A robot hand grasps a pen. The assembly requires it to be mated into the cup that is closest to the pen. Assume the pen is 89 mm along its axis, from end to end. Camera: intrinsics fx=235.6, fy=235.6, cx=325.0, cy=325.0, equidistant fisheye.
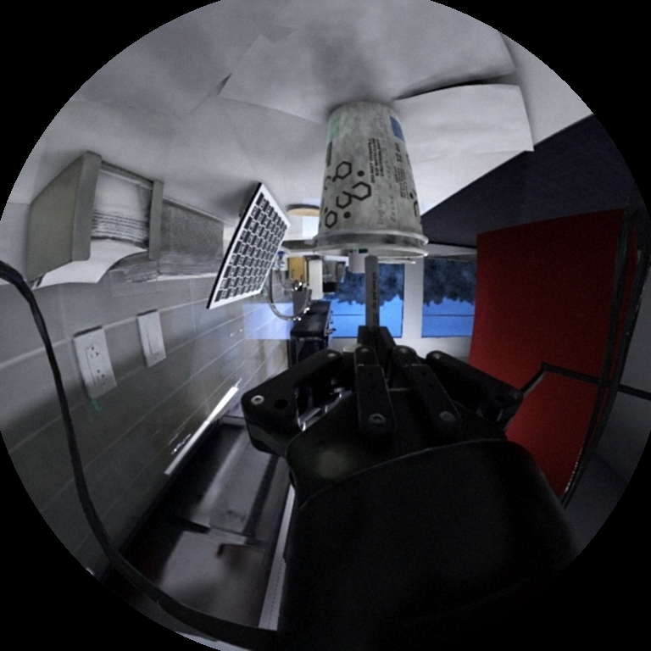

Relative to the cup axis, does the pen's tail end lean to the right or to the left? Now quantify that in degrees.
right, 1°
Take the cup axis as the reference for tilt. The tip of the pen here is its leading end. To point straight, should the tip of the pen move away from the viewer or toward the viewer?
toward
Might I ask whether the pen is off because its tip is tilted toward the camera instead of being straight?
No
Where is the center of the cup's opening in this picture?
[370, 253]
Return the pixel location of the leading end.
[371, 258]
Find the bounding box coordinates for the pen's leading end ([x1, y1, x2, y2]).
[364, 255, 378, 261]
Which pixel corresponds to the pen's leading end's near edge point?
[371, 255]
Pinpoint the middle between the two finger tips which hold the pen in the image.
[371, 338]
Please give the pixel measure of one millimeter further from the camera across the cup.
0.1
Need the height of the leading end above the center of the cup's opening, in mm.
4.3 mm
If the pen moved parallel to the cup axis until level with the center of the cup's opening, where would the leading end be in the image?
[371, 253]
